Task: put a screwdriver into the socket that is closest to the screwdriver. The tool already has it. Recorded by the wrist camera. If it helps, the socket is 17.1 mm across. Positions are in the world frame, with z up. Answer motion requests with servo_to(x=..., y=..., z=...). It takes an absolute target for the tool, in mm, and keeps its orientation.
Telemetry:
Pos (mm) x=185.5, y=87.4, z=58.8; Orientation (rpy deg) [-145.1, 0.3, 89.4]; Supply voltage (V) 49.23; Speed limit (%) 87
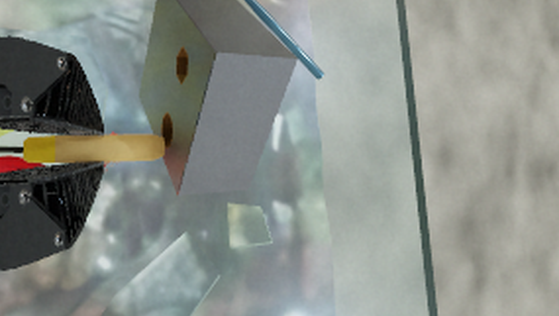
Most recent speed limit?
87%
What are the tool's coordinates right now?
x=185.5, y=87.4, z=58.8
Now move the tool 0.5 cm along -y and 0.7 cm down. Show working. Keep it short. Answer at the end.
Now at x=185.5, y=87.4, z=58.8
Move by x=0.0, y=-5.0, z=-7.0
x: 185.5 + 0.0 = 185.5
y: 87.4 - 5.0 = 82.4
z: 58.8 - 7.0 = 51.8
So: servo_to(x=185.5, y=82.4, z=51.8)
